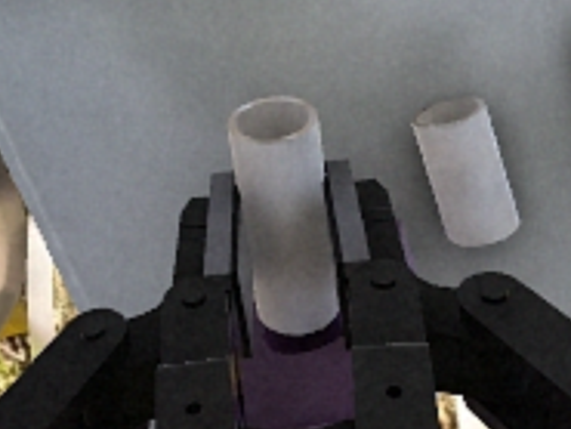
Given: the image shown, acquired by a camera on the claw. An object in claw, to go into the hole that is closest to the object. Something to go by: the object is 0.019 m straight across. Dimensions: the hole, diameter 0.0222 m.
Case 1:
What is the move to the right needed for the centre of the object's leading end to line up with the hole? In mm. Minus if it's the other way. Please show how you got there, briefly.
Leading end at (298, 305), hole at (307, 325)
Gap along the axis ≈ 6.5 mm
Pushed straight in, it lands at (306, 329)
Its miss has a component of 2.9 px to the left
Scale that way ≈ 4.27 px/mm
Offset = 2.9 / 4.27 = 0.7 mm
Answer: 0.7
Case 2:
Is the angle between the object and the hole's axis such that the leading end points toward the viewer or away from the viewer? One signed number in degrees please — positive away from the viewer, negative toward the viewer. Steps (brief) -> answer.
If it were straight, the object would be seen about 62° from end-on
It's seen about 49° from end-on
Its rear end leans 62 - 49 = 13° toward the viewer, so its leading end points away from the viewer
Answer: 13
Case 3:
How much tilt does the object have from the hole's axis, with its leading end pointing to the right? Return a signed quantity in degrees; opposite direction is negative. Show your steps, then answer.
Leading end at (298, 305)
50 mm back along its center line: (272, 119)
If it were straight, that would be at (230, 108)
The difference has a component of 35.4 px to the right
At about 4.63 px/mm, that's 35.4 / 4.63 = 7.6 mm
Its rear end leans asin(7.6 / 50) = 9° that way, so its leading end points to the left
Answer: -9
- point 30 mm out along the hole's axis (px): (268, 211)
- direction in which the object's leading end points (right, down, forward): [0.15, 0.90, 0.41]
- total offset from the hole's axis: 1.7 mm
